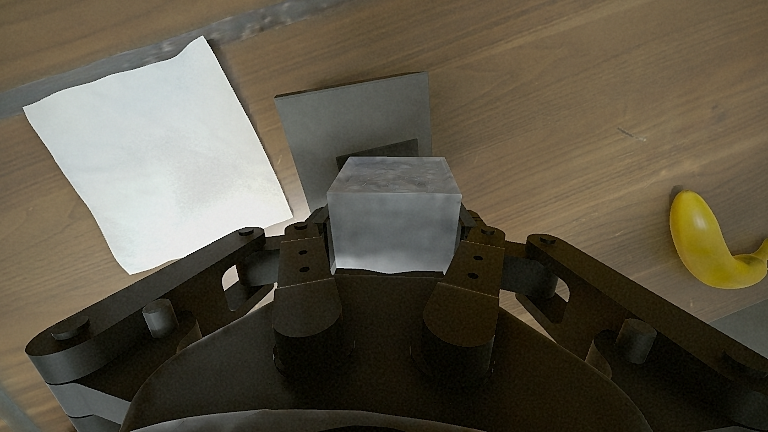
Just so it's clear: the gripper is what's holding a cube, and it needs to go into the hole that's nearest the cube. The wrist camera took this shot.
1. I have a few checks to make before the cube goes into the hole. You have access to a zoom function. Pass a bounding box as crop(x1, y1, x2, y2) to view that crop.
crop(270, 80, 490, 300)
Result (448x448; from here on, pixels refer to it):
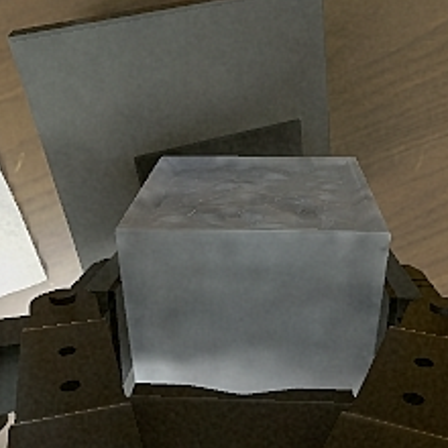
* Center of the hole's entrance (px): [231, 214]
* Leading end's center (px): [256, 240]
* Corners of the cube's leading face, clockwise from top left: [160, 155], [356, 156], [340, 314], [173, 310]
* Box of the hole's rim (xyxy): [133, 118, 311, 302]
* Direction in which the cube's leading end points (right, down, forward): [0.07, -0.49, 0.87]
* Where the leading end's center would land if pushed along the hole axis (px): [231, 212]

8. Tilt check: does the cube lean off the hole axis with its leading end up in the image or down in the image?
Up

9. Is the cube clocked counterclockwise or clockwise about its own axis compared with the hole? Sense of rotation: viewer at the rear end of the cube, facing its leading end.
Clockwise

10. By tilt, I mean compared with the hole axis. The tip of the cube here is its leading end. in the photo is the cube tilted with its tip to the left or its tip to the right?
right
